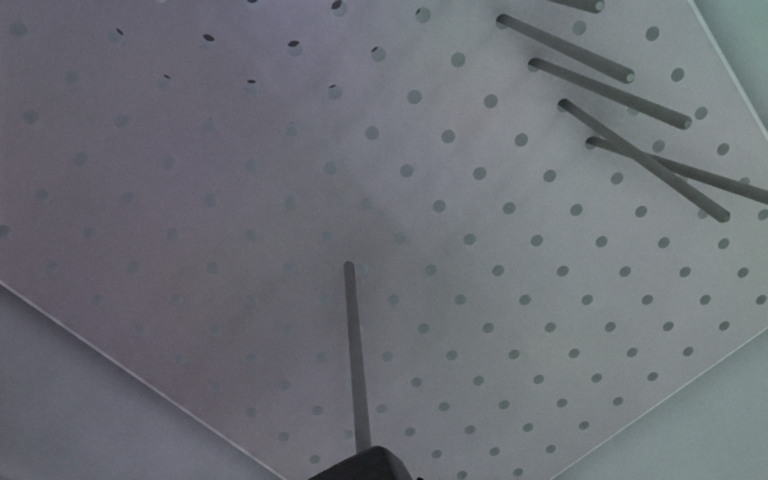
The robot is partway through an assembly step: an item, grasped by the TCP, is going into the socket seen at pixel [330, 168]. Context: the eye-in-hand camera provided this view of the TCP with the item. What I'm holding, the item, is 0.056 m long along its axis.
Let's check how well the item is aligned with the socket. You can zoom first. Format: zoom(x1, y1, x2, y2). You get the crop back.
zoom(240, 90, 520, 370)
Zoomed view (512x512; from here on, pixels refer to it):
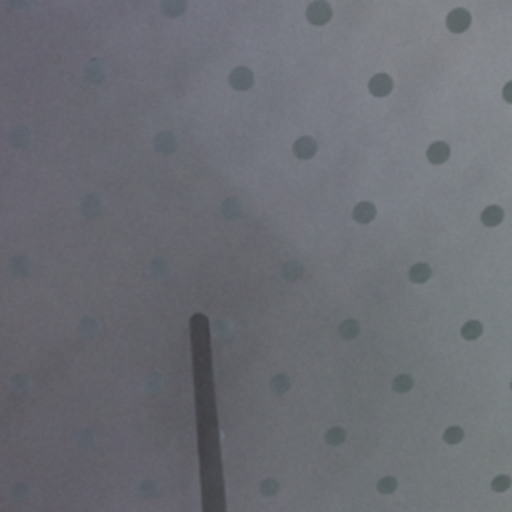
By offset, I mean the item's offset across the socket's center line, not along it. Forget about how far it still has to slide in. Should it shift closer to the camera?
Yes
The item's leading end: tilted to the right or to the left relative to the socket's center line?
right
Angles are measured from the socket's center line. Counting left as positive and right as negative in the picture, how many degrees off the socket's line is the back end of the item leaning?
5°
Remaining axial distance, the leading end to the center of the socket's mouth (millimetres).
21 mm
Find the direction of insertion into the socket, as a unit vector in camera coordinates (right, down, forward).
[-0.16, -0.44, 0.88]
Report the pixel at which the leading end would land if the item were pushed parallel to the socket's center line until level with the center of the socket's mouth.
(174, 223)
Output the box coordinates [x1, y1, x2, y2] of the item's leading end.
[188, 309, 208, 326]
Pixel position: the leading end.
(198, 318)
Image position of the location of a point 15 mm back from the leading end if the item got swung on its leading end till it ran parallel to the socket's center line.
(221, 410)
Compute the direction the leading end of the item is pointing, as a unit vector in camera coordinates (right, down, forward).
[-0.09, -0.45, 0.89]
